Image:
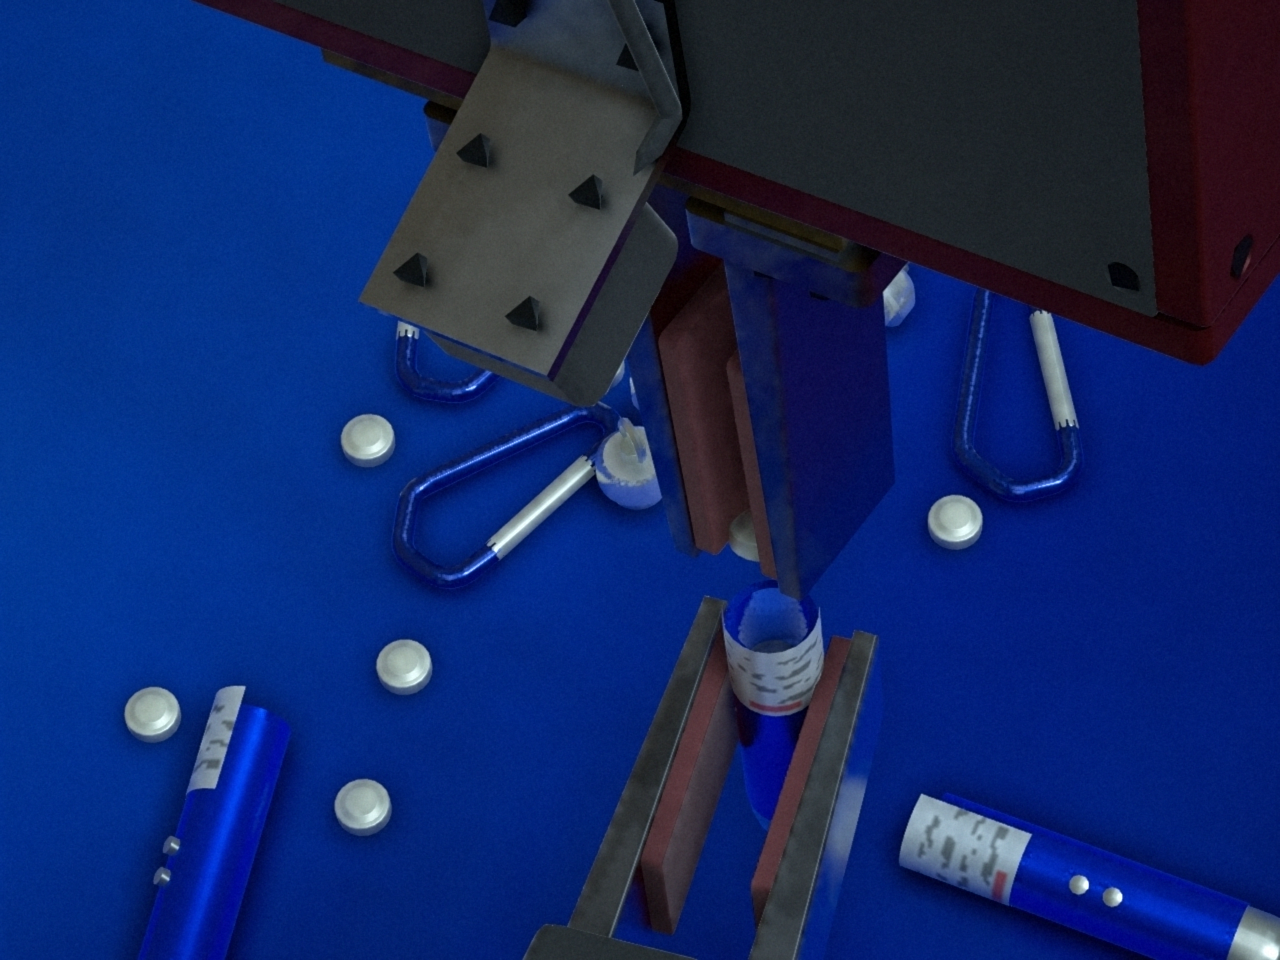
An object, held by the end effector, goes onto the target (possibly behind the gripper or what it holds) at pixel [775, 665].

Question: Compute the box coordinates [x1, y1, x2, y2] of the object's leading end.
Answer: [728, 523, 794, 563]
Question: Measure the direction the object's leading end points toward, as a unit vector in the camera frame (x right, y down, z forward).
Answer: [-0.02, 0.81, 0.58]
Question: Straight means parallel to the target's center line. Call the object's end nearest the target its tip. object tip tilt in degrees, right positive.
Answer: -6
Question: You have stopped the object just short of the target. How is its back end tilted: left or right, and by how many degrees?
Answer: Right, 6°
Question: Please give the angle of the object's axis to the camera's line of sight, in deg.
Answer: 54 degrees
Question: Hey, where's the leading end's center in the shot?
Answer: [761, 543]
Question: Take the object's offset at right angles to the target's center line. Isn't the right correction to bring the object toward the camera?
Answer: Yes
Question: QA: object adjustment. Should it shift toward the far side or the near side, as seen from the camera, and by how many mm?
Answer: Near side, 2.2 mm
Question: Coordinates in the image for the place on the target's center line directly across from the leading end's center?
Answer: [766, 557]
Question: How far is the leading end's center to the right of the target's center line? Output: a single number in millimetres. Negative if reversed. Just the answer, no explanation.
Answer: -0.5
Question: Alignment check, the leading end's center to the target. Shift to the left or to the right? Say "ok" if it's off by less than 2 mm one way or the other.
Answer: ok
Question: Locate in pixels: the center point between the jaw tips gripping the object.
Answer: [784, 510]
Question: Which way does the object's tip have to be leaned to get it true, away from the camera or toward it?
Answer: Away
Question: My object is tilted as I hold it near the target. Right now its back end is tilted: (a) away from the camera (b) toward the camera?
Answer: a
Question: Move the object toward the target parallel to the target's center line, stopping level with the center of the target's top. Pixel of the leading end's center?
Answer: [771, 651]
